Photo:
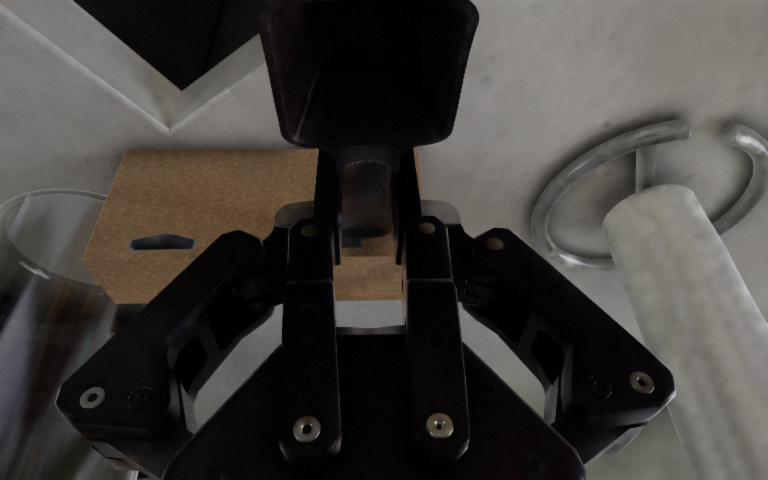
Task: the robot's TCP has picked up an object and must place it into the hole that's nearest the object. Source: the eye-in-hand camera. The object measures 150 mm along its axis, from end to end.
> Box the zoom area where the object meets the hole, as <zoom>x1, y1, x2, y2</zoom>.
<zoom>230, 0, 540, 310</zoom>
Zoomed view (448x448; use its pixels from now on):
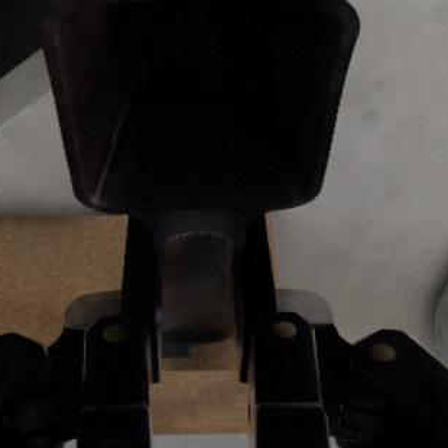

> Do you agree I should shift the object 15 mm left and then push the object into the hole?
No. Swing the object's rear end 19° away from the camera, pivoting on its leading end. Then make that move, and guide it straight in.
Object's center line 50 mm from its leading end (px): x=191, y=279
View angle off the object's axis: 19°
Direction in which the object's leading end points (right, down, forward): [-0.03, 0.31, 0.95]
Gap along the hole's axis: 2 mm
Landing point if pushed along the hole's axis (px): x=192, y=345
